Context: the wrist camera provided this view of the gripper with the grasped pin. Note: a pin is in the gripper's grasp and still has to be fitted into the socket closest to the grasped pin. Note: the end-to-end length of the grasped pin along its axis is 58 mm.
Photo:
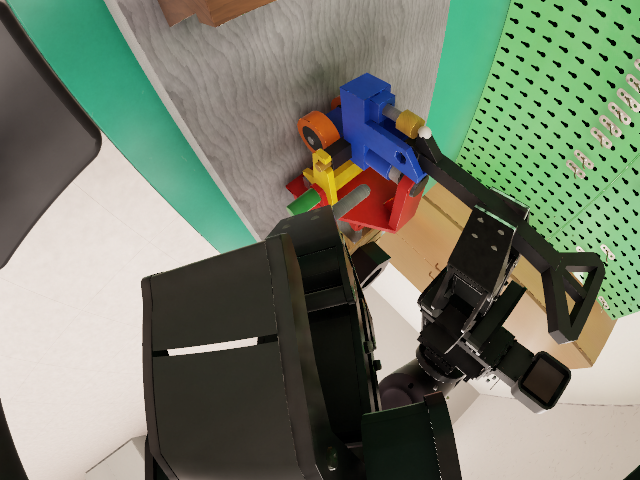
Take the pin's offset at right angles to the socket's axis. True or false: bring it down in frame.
False
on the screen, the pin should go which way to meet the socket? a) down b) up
b
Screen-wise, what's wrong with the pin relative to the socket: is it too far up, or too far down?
It's too far down on the screen.
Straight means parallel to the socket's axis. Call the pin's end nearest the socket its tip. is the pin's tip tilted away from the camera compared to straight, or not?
yes
